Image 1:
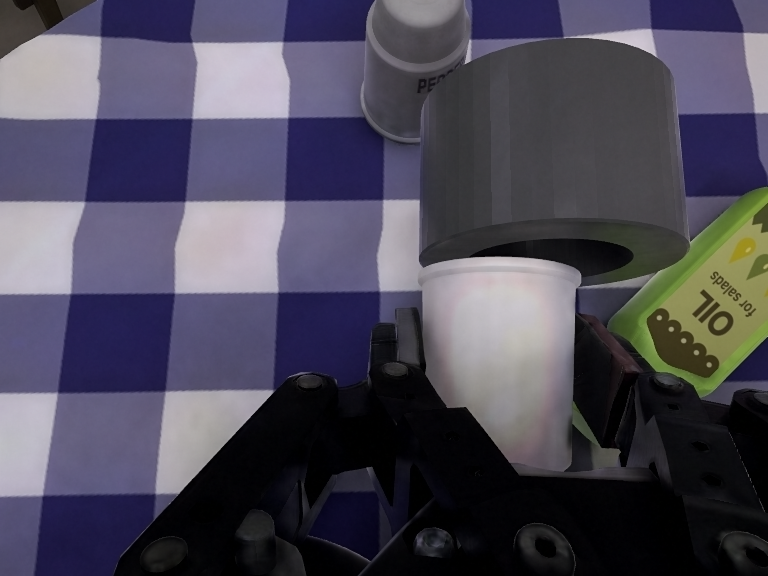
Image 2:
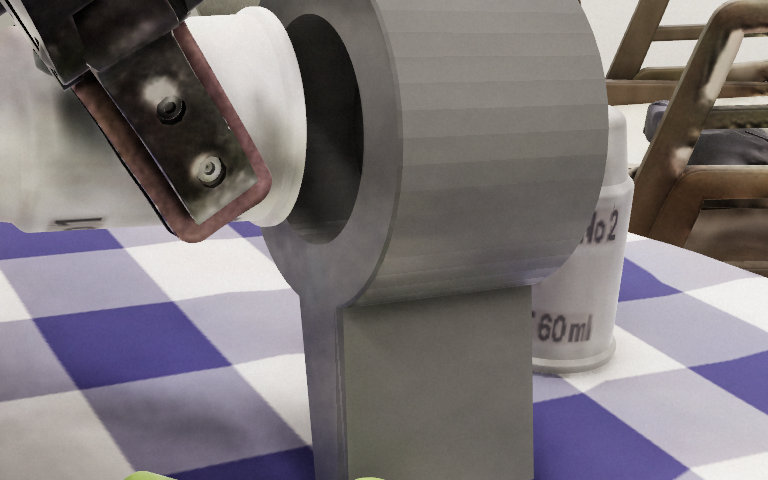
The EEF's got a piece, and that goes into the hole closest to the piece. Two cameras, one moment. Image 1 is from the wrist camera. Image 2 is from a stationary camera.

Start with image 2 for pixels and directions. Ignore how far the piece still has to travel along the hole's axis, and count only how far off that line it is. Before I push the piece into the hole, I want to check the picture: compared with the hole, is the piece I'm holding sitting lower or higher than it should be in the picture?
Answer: higher
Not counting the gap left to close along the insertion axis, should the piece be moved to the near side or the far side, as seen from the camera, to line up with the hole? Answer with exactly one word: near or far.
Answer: near
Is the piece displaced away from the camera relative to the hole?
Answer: Yes
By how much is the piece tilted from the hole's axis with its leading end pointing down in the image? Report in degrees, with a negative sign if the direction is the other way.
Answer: -1
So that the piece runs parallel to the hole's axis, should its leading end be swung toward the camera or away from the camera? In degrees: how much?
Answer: 1° away
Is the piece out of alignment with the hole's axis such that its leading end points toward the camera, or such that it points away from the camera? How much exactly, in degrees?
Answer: 1° toward
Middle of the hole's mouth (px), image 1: (545, 262)
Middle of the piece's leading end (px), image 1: (497, 276)
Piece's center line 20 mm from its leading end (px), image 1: (496, 345)
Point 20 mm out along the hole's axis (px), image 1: (548, 331)
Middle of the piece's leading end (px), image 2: (263, 117)
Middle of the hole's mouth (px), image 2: (309, 130)
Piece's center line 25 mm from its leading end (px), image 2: (146, 123)
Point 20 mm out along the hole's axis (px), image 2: (216, 134)
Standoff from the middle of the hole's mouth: 4 mm
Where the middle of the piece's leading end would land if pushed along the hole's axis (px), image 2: (281, 117)
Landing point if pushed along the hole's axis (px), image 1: (496, 262)
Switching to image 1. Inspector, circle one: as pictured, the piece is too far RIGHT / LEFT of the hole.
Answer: Left
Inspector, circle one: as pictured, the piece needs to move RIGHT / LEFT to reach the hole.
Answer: Right
